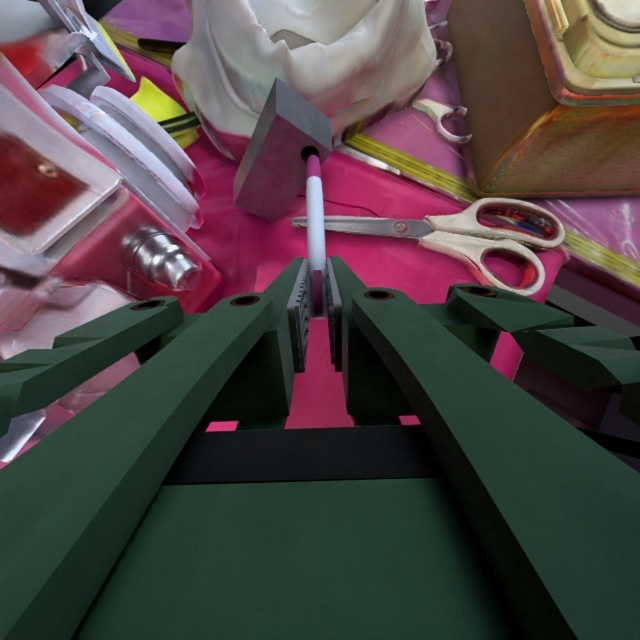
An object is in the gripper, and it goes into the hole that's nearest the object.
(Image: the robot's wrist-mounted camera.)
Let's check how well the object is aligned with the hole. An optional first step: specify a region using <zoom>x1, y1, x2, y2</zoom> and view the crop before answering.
<zoom>270, 120, 370, 220</zoom>
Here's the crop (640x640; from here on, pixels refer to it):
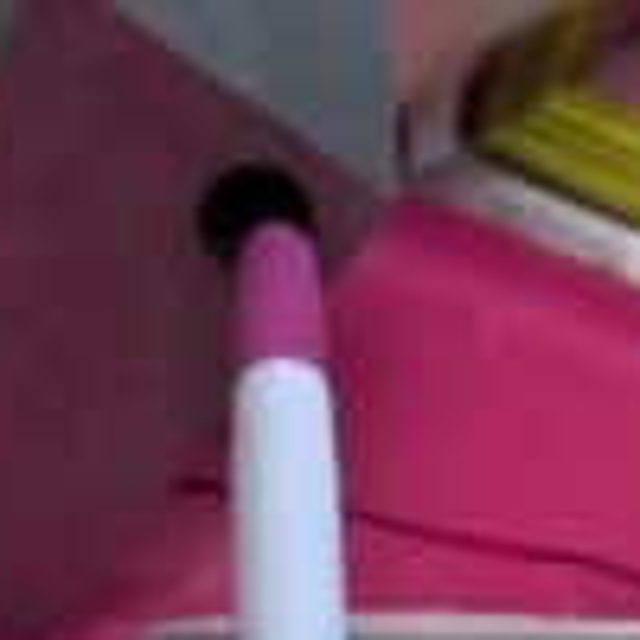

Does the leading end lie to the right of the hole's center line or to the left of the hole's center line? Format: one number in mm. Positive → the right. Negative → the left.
2

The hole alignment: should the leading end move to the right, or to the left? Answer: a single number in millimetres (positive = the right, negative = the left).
-2

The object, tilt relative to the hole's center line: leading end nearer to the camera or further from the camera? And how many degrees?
0°

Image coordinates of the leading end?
[275, 242]

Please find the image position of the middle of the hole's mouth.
[255, 221]

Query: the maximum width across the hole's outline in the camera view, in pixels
111

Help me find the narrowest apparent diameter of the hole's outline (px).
104

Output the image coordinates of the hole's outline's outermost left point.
[199, 223]

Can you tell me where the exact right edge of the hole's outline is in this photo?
[310, 219]

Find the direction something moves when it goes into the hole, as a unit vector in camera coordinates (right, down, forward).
[-0.04, -0.98, 0.21]

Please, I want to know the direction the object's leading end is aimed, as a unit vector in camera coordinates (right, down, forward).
[-0.04, -0.98, 0.21]

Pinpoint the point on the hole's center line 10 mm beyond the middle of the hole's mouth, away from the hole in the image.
[258, 312]

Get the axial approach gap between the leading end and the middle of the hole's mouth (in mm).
3

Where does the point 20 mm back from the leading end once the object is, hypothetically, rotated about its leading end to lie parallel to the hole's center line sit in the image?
[283, 428]

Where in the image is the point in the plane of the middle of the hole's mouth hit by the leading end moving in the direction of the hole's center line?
[274, 218]
